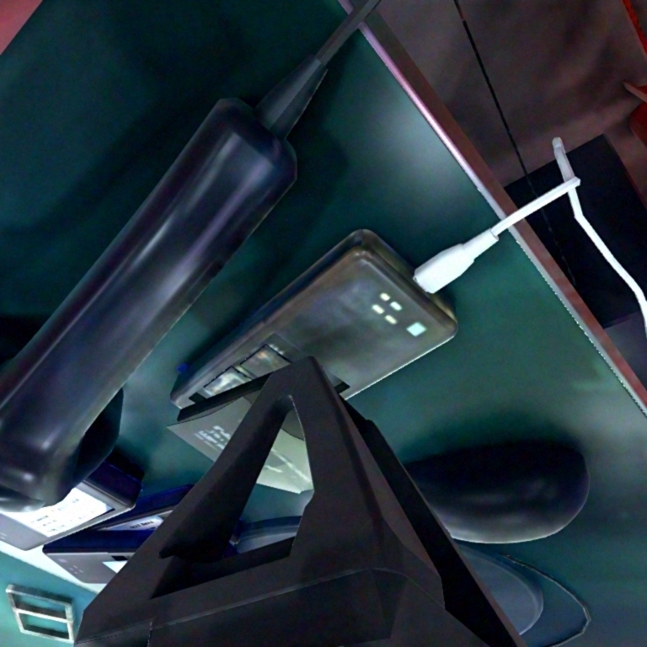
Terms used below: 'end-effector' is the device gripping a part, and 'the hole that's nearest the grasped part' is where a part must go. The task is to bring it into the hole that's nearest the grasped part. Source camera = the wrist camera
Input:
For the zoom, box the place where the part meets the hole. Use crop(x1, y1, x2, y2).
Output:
crop(120, 160, 500, 540)
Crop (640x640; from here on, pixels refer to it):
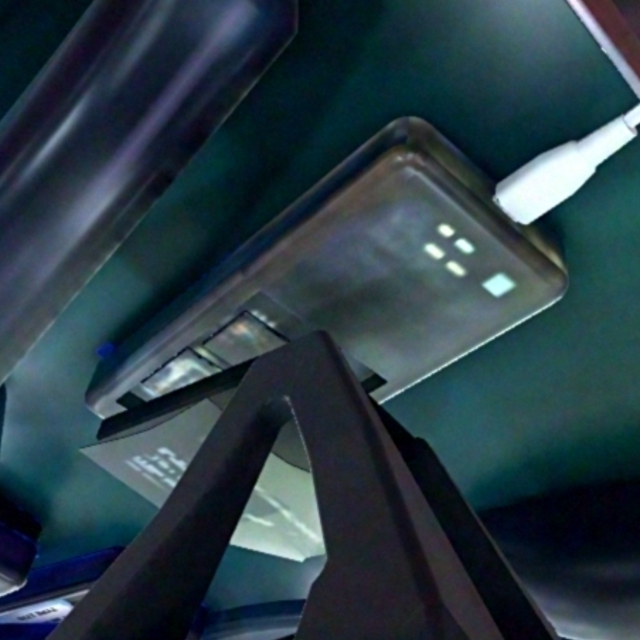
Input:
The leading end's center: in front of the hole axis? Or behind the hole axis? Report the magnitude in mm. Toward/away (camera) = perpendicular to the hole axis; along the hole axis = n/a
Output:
19.7 mm in front
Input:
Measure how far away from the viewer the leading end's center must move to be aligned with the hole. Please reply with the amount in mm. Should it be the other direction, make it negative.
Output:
19.7
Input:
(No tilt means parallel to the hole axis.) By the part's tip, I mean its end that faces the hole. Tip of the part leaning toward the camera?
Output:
Yes
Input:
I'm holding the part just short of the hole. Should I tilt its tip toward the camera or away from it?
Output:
Away from the camera.
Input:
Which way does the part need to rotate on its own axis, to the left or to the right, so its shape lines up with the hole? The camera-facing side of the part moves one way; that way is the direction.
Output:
Left
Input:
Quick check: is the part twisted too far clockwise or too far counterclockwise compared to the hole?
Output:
clockwise
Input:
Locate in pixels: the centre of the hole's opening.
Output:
[245, 392]
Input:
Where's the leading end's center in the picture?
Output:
[256, 427]
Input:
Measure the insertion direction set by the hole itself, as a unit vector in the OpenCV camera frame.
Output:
[0.12, -0.68, 0.72]
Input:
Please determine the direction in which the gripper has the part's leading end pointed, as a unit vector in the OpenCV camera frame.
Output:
[0.13, -0.70, 0.70]
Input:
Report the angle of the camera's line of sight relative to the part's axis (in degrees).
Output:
56.1
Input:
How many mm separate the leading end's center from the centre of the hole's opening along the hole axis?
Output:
23.0 mm
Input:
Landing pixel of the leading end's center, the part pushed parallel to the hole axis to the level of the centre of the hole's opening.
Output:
[276, 340]
